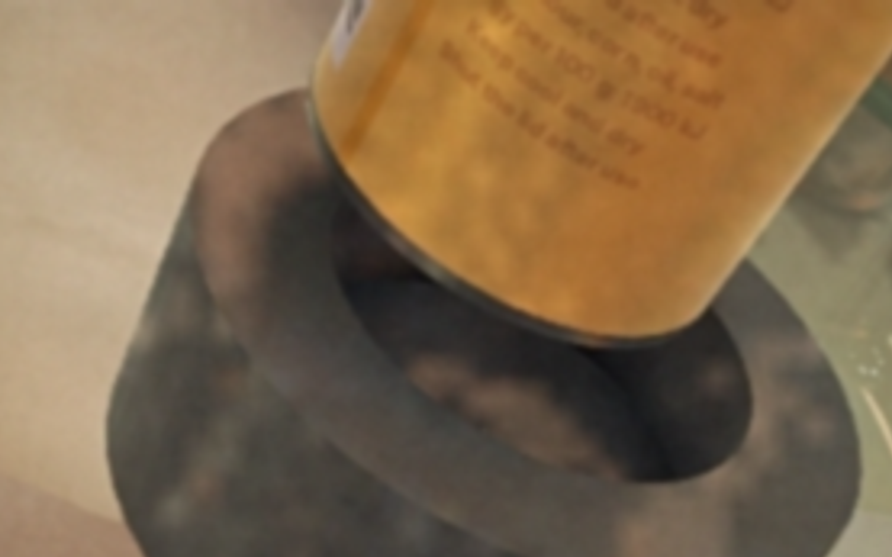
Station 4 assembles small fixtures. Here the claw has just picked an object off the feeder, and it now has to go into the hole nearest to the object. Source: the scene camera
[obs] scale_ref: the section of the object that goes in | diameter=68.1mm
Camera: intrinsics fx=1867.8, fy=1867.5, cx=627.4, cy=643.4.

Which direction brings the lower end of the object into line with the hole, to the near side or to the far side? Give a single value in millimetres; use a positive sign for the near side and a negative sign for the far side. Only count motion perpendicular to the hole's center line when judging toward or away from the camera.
5.9
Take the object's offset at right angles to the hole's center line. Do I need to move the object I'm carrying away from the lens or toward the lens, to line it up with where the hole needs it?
I need to move it toward the lens.
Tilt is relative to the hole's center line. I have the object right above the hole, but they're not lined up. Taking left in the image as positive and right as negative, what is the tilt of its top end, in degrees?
-3°
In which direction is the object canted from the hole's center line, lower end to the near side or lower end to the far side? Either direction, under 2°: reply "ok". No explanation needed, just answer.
ok
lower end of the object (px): (515, 186)
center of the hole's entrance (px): (550, 314)
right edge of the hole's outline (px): (749, 427)
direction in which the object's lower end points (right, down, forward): [-0.50, 0.60, 0.63]
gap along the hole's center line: 12.9 mm
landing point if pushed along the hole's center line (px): (481, 251)
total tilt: 3°
